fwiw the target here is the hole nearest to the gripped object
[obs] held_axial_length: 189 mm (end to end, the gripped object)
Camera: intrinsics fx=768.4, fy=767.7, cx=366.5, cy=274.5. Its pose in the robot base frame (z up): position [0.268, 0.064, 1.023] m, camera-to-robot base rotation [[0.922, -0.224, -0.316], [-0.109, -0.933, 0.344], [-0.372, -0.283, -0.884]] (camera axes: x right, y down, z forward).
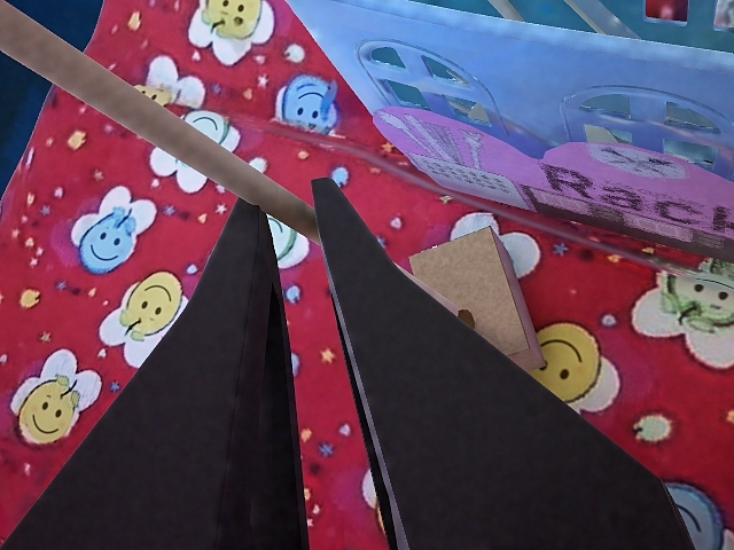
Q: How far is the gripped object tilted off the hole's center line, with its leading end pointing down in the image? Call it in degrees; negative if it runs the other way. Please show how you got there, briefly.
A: Leading end at (450, 312)
50 mm back along its center line: (390, 274)
If it were straight, that would be at (385, 257)
The difference has a component of 17.7 px down in the image
At about 4.41 px/mm, that's 17.7 / 4.41 = 4.0 mm
Its rear end leans asin(4.0 / 50) = 5° that way, so its leading end points up in the image
=> -5
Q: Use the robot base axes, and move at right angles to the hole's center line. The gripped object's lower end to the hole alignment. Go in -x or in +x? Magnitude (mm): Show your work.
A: Move right ≈ -3.3 mm, along [0.99, -0.12, 0.00]
Move down in the image ≈ -2.9 mm, along [-0.12, -0.99, 0.00]
x: -3.3 × 0.99 + -2.9 × -0.12 = -2.9 mm
=> 2.9 mm -x
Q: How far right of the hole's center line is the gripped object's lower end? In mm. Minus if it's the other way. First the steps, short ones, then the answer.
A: Leading end at (450, 312), hole at (461, 323)
Gap along the axis ≈ 24.0 mm
Pushed straight in, it lands at (472, 331)
Its miss has a component of 10.5 px right
Scale that way ≈ 3.24 px/mm
Offset = 10.5 / 3.24 = 3.2 mm
=> 3.2
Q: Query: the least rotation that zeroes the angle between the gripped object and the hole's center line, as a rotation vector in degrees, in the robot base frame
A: [-5, -1, 0]
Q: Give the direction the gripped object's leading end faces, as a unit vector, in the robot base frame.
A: [-0.01, 0.08, -1.00]
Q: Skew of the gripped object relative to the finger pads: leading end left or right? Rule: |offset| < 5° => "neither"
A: right
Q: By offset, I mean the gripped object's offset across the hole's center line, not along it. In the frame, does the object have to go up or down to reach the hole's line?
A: It has to go up in the frame.
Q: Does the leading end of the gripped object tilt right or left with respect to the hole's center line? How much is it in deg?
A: 1° left
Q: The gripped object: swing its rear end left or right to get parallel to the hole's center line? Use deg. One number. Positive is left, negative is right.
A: 1
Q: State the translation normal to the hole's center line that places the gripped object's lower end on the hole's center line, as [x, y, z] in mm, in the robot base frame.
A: [-2.9, 3.3, 0.0]
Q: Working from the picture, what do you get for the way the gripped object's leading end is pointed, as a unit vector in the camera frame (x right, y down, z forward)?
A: [0.35, 0.21, 0.91]
